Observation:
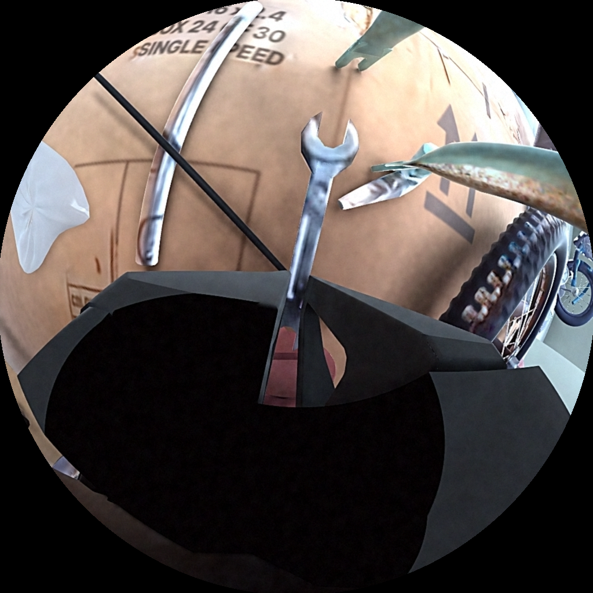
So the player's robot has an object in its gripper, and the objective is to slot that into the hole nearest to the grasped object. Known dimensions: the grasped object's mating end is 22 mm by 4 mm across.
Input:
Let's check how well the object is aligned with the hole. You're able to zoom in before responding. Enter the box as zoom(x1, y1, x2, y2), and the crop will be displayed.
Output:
zoom(180, 220, 360, 400)
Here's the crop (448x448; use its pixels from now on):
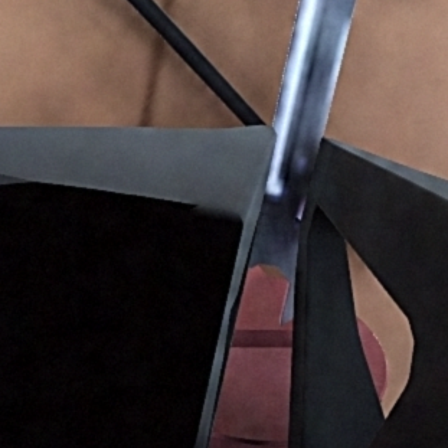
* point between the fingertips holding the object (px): (288, 165)
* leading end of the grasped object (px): (255, 318)
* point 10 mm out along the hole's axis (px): (260, 299)
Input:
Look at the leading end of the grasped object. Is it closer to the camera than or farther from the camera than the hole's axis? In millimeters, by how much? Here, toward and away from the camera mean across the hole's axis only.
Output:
3.4 mm farther
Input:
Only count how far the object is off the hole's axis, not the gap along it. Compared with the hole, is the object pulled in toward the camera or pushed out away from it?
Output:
Pushed out
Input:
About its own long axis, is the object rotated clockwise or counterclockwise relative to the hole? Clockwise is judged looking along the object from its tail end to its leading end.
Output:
clockwise
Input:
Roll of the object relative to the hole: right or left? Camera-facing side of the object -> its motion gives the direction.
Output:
left
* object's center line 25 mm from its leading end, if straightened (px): (276, 211)
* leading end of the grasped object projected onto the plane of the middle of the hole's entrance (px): (253, 329)
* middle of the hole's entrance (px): (252, 338)
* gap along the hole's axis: 2.9 mm
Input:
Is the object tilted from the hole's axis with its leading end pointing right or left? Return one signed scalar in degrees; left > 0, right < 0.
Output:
1
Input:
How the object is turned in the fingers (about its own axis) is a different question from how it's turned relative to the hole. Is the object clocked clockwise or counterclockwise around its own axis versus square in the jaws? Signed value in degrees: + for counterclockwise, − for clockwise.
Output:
1
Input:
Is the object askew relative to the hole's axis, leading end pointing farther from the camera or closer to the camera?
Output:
farther
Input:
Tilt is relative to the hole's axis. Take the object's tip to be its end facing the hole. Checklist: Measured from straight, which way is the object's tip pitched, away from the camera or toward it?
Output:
The tip is pitched 6° away from the camera.
